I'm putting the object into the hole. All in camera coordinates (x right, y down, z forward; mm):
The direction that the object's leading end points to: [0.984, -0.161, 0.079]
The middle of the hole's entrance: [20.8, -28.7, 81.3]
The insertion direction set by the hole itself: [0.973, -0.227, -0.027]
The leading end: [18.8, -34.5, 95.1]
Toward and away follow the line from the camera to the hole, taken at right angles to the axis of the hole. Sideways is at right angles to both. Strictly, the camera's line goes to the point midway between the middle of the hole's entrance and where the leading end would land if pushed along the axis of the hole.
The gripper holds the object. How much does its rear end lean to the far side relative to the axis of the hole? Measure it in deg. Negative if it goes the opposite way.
-5
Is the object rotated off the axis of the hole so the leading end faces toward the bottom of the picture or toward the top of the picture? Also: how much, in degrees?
down, 5°
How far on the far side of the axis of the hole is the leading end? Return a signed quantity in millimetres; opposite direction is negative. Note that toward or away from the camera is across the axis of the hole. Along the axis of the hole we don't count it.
+15
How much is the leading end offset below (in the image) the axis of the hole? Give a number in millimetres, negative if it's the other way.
-2
